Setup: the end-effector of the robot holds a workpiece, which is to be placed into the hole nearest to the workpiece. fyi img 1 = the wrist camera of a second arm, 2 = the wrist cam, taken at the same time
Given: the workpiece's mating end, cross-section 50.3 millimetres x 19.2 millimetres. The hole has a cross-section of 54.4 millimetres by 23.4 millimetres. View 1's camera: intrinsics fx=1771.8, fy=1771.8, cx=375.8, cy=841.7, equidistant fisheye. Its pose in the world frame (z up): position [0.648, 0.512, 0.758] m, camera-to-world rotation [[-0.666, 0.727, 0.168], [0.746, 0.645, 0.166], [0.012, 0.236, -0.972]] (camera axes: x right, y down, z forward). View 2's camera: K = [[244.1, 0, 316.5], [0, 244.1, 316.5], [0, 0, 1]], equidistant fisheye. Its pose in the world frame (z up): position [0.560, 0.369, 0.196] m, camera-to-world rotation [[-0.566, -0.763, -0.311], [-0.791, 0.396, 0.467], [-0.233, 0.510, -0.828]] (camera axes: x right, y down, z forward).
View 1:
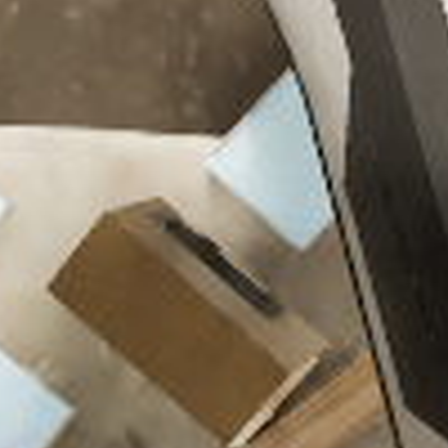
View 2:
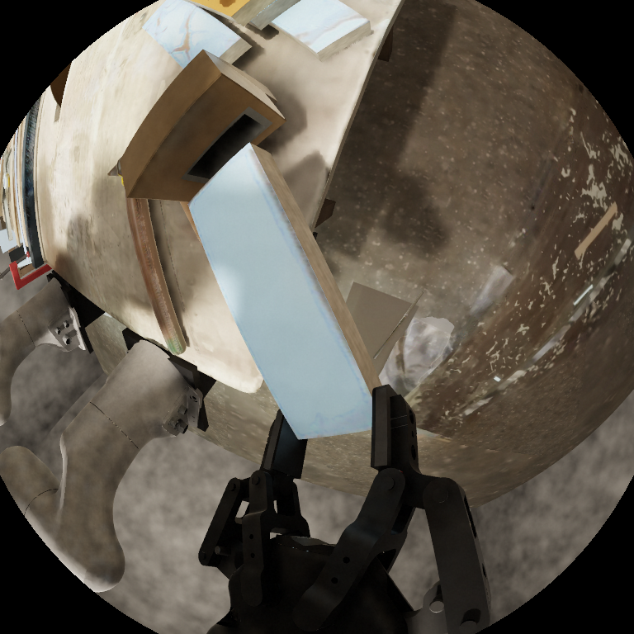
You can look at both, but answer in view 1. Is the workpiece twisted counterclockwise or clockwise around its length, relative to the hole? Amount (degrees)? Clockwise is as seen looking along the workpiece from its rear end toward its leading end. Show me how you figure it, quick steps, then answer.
Across its leading end, its midline runs from [209, 159] to [304, 249]
Matched to the hole, that would run from [210, 159] to [303, 249]
So it's rolled about 1° counterclockwise
Answer: 1° counterclockwise

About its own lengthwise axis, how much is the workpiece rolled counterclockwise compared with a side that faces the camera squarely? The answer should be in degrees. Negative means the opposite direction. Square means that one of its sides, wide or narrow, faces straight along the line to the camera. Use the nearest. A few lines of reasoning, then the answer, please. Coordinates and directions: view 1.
Across its leading end, its midline runs from [209, 159] to [304, 249]
Square to the camera, that would run from [207, 160] to [305, 247]
So it's rolled about 7° clockwise
Answer: -7

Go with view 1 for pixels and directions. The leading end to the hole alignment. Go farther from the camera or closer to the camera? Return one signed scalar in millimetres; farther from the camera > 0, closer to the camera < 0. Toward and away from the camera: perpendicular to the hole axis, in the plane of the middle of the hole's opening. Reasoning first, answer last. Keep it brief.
View 1: leading end at [256, 204], hole at [217, 262]
View 2: leading end at [227, 177], hole at [225, 149]
Let g be the gap along the axis, d the offset away from view 1's camera, and s the offset to the right in view 1
s ≈ -2.9 mm
In view 1 it looks 27.0 mm out along the axis: 0.96 g + 0.28 d = 27.0
In view 2 it looks -6.3 mm across the axis (right is positive): 0.58 d - 0.82 s = -6.3
Solving: g = 32.5 mm, d = -15.0 mm
Answer: 15.0

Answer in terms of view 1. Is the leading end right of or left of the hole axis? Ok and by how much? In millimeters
2.9 mm left

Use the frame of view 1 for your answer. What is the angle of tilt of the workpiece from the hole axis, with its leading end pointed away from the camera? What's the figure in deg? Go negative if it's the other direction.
1

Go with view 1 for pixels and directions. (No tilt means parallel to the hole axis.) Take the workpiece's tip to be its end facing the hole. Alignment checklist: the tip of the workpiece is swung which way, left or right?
left
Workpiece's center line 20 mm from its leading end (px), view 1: [291, 166]
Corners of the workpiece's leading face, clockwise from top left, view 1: [202, 162], [216, 157], [309, 245], [298, 252]
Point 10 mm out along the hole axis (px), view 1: [233, 244]
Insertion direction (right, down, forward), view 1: [-0.64, 0.63, 0.45]
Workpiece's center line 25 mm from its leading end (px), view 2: [242, 213]
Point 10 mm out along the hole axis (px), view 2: [230, 159]
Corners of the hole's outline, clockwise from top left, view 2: [244, 113], [266, 127], [211, 179], [187, 174]
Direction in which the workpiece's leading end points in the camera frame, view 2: [-0.43, -0.90, -0.06]
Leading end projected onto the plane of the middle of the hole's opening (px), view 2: [209, 142]
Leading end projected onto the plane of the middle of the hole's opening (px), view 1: [204, 266]

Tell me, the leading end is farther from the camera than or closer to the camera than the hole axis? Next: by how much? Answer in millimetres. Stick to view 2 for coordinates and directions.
13.8 mm closer

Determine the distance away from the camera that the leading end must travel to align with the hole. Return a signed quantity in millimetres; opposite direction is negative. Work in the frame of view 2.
13.8
